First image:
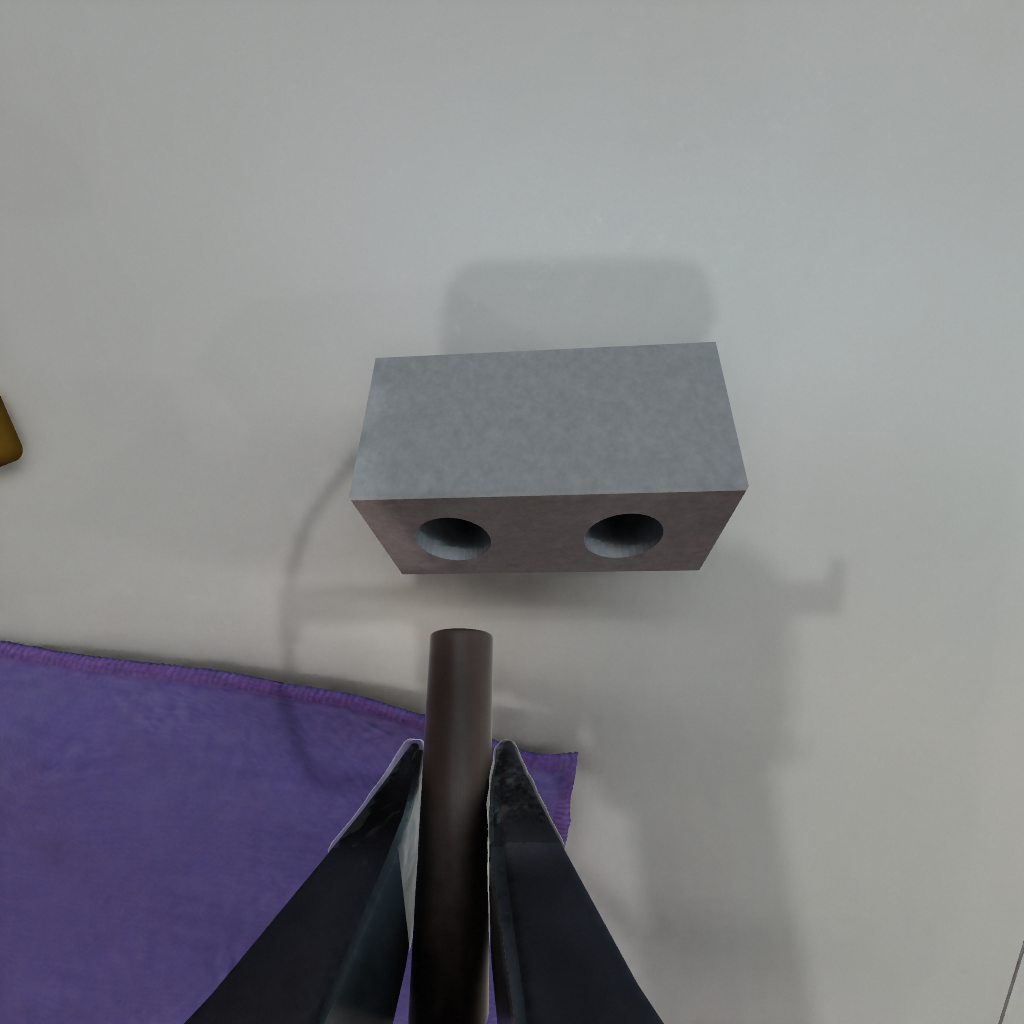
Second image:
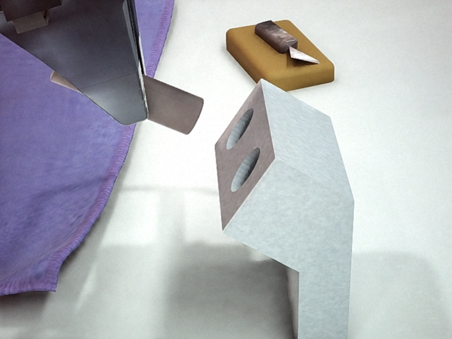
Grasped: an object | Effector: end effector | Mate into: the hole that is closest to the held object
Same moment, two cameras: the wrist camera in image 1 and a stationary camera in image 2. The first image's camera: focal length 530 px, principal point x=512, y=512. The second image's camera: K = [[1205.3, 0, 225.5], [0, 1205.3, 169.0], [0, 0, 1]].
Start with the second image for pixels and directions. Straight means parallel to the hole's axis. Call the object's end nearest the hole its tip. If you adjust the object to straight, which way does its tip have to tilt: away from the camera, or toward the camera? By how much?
Away from the camera, 2 degrees

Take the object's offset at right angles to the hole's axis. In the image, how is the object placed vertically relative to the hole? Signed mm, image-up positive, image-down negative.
-4.3 mm

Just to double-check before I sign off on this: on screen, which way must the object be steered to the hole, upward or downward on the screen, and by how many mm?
Upward, 4.3 mm

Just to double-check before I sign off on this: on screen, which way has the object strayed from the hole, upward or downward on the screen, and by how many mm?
Downward, 4.3 mm

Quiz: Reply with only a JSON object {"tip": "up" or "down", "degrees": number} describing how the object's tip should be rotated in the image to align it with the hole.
{"tip": "down", "degrees": 7}
